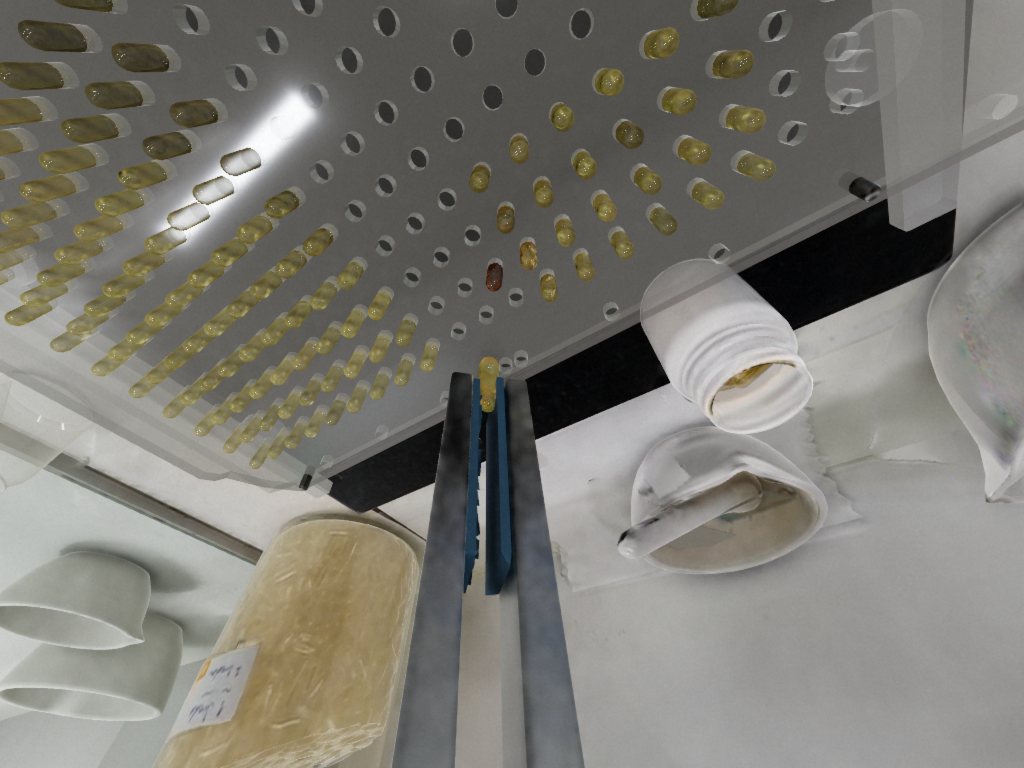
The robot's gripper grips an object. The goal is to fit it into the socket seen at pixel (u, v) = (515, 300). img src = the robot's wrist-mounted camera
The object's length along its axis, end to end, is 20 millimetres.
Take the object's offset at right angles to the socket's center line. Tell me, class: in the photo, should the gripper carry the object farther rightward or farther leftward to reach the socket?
It should carry it farther rightward.
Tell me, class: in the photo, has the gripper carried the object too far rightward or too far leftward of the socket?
It has carried it too far leftward.
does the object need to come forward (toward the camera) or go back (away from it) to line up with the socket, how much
back, 4.8 mm
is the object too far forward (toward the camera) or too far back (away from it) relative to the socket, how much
too far forward, 4.8 mm
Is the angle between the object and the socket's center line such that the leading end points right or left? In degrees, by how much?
Left, 1°
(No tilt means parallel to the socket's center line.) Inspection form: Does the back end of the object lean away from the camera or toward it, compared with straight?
The back end leans 12° away from the camera.
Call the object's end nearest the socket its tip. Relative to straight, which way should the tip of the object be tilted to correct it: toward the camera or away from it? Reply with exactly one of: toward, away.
away
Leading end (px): (489, 358)
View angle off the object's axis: 48°
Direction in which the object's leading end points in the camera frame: [-0.01, -0.78, 0.62]
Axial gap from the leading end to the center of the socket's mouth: 49.4 mm
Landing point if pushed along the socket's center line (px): (495, 288)
